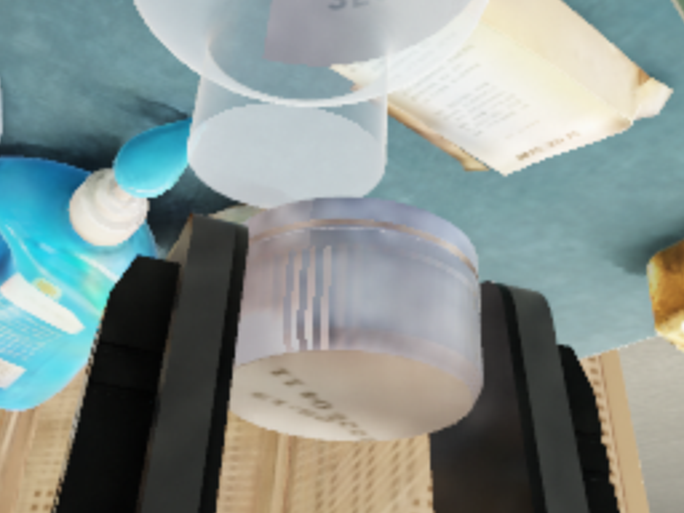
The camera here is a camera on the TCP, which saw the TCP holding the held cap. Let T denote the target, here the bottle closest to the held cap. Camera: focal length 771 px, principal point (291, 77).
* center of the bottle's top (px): (285, 162)
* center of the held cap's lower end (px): (348, 264)
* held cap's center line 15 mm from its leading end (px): (347, 380)
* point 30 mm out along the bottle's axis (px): (263, 411)
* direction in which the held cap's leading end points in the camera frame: [0.06, -0.75, 0.66]
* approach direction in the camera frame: [0.07, -0.78, 0.62]
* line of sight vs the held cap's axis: 62°

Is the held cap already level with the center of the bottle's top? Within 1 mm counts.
no
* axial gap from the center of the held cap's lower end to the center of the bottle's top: 8 mm
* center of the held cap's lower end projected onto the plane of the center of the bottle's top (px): (349, 210)
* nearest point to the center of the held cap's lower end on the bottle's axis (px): (280, 218)

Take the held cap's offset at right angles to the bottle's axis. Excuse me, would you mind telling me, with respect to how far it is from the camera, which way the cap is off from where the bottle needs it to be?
Too far from the camera

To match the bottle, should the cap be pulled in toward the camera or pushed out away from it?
Pulled in

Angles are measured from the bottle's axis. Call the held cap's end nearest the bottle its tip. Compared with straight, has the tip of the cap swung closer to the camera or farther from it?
farther

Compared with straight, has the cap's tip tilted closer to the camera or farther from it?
Farther from the camera.

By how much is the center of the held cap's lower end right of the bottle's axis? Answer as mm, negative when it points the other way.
+9
